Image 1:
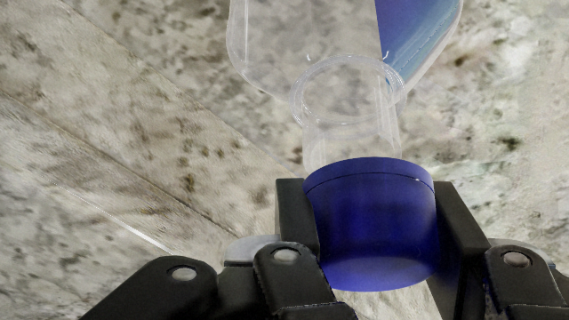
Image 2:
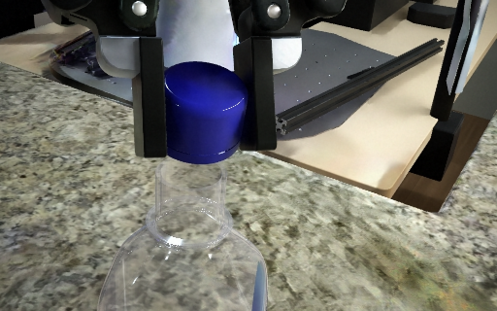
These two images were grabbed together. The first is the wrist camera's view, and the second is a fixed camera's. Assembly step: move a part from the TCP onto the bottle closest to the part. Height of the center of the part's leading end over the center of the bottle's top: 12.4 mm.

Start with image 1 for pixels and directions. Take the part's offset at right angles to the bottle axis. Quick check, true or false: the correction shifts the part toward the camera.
False
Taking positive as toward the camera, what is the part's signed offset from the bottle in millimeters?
+3.8 mm
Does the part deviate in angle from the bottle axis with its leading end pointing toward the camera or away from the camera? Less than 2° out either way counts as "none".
Toward
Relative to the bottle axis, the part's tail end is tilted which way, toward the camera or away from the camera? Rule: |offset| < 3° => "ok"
Away
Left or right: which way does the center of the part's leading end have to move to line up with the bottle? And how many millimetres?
Left, 2.9 mm
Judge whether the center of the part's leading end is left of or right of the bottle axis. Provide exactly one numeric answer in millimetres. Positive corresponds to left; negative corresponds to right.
-2.9
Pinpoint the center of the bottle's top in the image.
[352, 158]
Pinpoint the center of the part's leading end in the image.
[366, 186]
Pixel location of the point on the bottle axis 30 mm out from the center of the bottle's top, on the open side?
[360, 259]
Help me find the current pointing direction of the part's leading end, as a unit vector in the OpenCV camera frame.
[-0.01, -0.88, 0.47]
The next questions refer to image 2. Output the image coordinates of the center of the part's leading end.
[196, 135]
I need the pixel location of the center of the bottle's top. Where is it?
[191, 171]
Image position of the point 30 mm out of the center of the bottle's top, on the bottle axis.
[195, 93]
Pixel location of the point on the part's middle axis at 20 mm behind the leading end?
[202, 88]
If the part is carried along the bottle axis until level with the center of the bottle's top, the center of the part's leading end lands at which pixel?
[194, 165]
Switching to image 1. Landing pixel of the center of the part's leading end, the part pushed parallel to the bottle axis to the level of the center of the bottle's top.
[362, 148]
